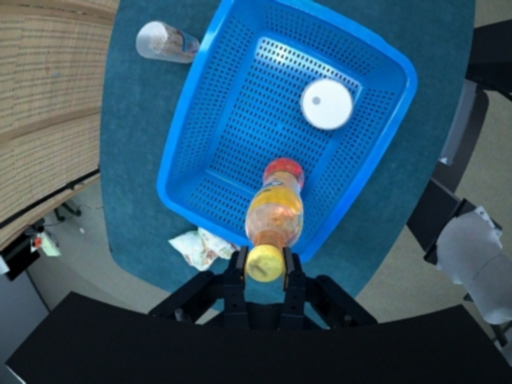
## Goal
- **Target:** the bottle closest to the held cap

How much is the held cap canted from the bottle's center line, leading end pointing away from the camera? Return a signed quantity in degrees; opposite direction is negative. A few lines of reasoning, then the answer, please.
If it were straight, the held cap would be seen about 41° from end-on
It's seen about 33° from end-on
Its tail end leans 41 - 33 = 8° toward the camera, so its leading end points away from the camera
Answer: 8
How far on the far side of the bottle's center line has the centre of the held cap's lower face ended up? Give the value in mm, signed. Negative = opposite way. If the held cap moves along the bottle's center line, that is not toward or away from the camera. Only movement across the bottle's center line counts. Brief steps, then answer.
Leading end at (265, 259), bottle at (267, 251)
Gap along the axis ≈ 16.8 mm
Pushed straight on, it lands at (267, 248)
Its miss has a component of 3.8 px toward the camera
Scale that way ≈ 0.83 px/mm
Offset = 3.8 / 0.83 = 4.6 mm
Answer: -4.6
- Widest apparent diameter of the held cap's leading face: 35 px
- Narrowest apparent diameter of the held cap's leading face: 29 px
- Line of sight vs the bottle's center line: 39°
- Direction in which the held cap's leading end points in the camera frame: [0.04, -0.28, 0.96]
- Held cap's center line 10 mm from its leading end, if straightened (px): (263, 267)
